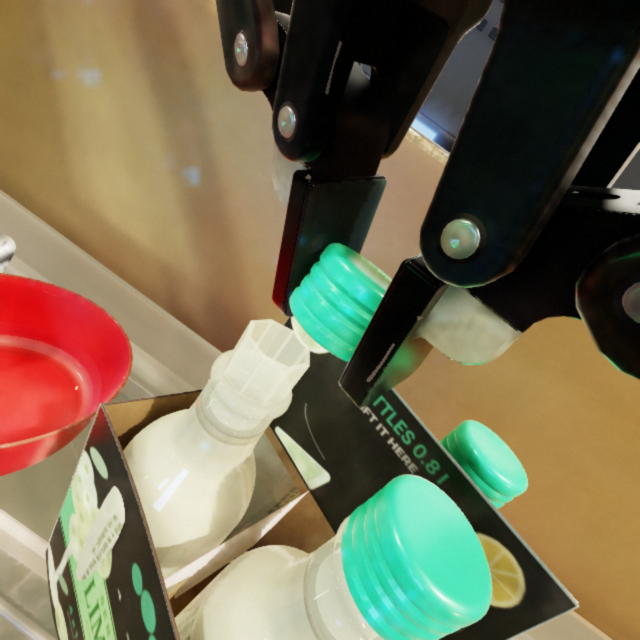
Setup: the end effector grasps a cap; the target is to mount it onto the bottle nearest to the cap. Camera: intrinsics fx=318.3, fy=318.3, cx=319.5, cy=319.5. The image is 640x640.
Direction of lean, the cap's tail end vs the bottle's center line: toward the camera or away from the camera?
away

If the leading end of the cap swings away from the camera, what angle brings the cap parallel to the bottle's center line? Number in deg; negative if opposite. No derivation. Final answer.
5

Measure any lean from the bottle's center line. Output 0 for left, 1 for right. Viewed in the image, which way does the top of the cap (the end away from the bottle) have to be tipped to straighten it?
0

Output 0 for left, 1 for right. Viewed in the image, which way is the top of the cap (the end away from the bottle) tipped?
1

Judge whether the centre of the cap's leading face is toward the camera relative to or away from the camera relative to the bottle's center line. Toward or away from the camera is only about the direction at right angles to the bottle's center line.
toward

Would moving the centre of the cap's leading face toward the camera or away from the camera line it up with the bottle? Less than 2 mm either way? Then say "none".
away
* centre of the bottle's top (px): (280, 343)
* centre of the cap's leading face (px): (330, 329)
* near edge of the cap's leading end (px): (321, 348)
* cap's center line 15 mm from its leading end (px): (369, 282)
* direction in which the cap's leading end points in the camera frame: [-0.58, 0.74, 0.34]
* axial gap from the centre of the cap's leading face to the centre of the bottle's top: 14 mm
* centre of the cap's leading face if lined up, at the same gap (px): (305, 305)
